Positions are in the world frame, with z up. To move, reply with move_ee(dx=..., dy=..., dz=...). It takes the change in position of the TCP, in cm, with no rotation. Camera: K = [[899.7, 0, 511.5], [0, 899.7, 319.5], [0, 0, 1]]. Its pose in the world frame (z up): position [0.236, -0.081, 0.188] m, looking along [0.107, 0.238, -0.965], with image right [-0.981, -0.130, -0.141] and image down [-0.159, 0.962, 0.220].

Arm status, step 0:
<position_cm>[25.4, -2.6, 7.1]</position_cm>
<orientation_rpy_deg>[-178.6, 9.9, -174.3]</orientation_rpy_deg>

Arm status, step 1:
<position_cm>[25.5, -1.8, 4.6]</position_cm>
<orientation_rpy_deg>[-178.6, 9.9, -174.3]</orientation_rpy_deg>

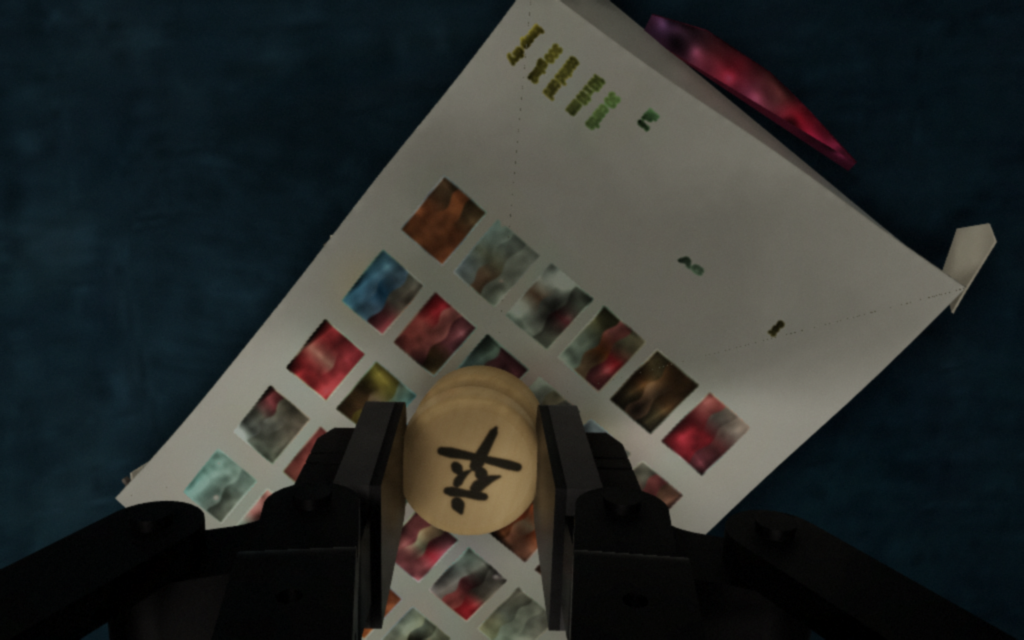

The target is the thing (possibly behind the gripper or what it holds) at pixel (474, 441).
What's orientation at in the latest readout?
[-178.6, 9.9, -174.3]

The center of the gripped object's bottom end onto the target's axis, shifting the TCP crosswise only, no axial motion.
move_ee(dx=0.0, dy=0.0, dz=0.0)

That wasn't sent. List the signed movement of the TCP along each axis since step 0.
[0.1, 0.8, -2.5]

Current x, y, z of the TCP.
[25.5, -1.8, 4.6]
